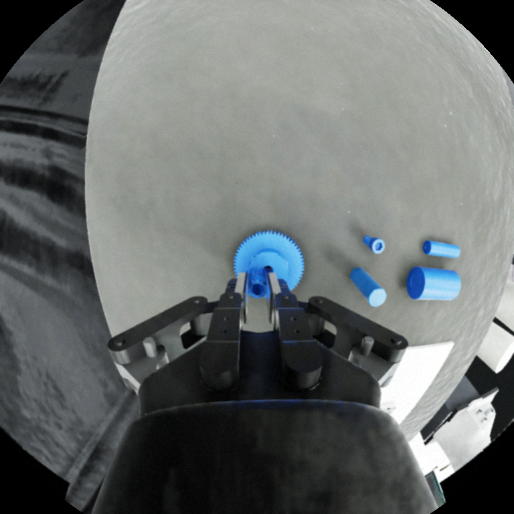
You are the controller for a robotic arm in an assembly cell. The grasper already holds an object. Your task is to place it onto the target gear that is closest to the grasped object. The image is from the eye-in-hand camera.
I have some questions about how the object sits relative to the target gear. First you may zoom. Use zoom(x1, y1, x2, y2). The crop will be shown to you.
zoom(210, 230, 310, 330)
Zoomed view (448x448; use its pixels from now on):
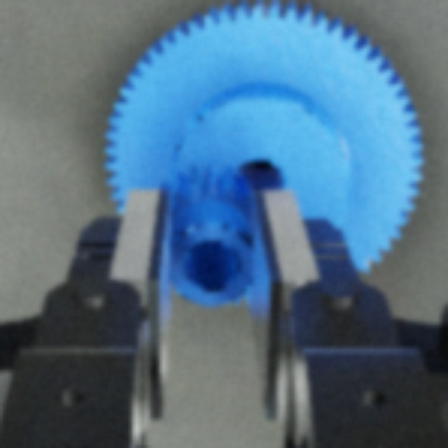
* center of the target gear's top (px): [259, 183]
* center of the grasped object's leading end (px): [208, 218]
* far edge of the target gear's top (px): [241, 263]
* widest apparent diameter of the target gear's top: 180 px
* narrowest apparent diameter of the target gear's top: 168 px
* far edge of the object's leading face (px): [197, 271]
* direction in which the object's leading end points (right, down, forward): [-0.03, -0.29, 0.96]
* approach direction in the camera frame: [0.10, -0.28, 0.96]
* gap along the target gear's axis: 2.6 mm
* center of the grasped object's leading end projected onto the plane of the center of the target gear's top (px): [210, 213]

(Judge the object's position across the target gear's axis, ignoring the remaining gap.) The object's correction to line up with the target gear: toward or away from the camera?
Toward

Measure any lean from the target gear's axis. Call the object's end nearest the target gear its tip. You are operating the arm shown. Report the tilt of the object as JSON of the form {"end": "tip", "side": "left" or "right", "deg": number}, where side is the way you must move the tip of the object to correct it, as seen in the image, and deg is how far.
{"end": "tip", "side": "right", "deg": 7.3}

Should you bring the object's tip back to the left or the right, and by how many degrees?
The right, 7.3°
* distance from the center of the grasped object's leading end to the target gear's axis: 11.0 mm
